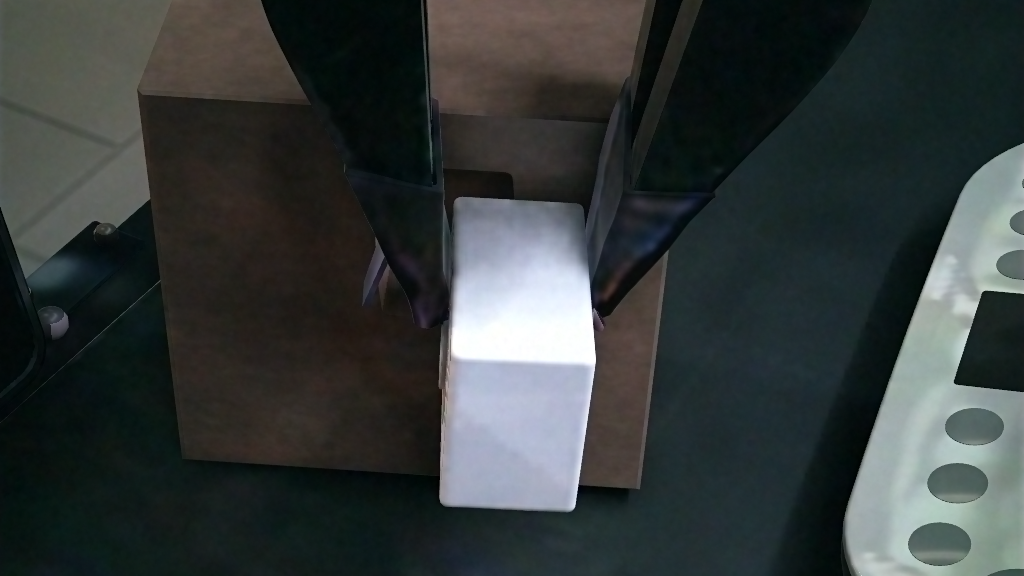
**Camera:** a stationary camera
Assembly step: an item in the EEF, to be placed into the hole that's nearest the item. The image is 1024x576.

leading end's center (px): (511, 274)
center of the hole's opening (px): (445, 246)
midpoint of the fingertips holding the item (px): (514, 312)
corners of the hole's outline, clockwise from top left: (374, 164), (518, 173), (511, 322), (376, 314)
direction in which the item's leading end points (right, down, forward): [-0.01, -0.61, 0.79]
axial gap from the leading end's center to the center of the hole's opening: 5.2 mm
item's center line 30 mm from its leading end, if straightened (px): (499, 411)
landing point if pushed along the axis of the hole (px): (513, 253)

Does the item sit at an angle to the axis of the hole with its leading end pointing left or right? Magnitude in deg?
left, 4°

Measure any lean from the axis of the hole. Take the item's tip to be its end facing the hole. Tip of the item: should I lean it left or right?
Right.

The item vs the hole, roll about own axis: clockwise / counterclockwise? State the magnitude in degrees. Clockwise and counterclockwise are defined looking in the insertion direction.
clockwise, 2°

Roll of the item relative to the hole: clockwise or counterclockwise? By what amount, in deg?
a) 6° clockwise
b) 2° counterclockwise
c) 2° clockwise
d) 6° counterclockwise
c

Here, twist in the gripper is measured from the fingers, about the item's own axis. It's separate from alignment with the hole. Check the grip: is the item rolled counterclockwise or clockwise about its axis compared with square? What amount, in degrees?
counterclockwise, 1°

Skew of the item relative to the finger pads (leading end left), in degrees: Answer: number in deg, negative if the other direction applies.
0

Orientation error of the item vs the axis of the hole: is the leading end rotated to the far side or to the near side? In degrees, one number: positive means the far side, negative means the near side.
3

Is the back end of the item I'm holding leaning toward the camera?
Yes.

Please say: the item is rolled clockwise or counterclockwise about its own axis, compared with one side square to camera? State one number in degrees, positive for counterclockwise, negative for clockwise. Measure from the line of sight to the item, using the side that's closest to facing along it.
-6
